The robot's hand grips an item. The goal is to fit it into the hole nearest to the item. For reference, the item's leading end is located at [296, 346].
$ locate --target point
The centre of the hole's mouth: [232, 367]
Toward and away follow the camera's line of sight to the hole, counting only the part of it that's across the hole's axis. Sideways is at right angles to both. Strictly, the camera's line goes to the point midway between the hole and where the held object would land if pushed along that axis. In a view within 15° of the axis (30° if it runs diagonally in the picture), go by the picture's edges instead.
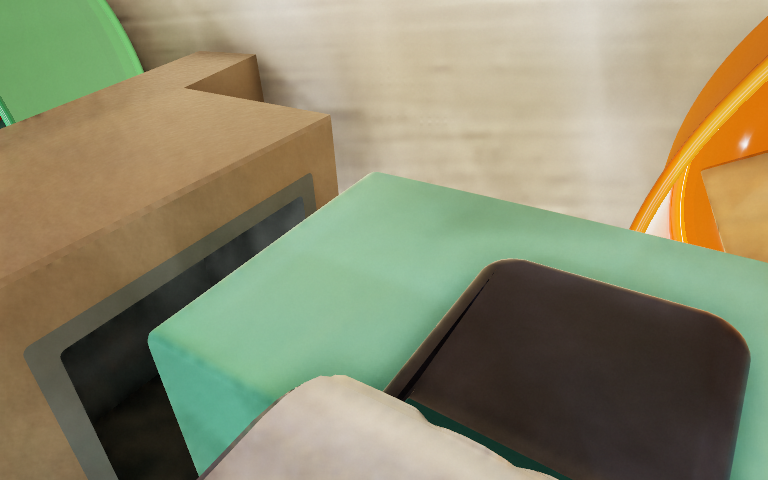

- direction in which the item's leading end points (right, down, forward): [-0.83, -0.26, 0.50]
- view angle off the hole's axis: 52 deg
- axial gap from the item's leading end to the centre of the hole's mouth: 14.1 mm
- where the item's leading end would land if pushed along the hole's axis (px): [224, 313]

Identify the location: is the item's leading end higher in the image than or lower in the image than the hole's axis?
higher

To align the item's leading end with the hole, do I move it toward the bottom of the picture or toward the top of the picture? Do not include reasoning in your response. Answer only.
down

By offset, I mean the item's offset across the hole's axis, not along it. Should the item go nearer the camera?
No

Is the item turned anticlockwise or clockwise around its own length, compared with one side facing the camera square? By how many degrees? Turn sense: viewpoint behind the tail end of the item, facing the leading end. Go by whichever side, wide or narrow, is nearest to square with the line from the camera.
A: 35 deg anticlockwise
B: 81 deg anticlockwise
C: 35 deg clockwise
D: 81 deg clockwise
C

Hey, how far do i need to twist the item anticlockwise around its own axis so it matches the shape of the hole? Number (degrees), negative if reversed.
-1

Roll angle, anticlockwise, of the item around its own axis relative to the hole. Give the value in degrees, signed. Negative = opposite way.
+1

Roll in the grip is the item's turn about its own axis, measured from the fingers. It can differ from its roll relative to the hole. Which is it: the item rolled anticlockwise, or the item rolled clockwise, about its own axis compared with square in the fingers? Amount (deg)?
1 deg clockwise

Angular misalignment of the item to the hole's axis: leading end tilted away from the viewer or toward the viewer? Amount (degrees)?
1 deg away
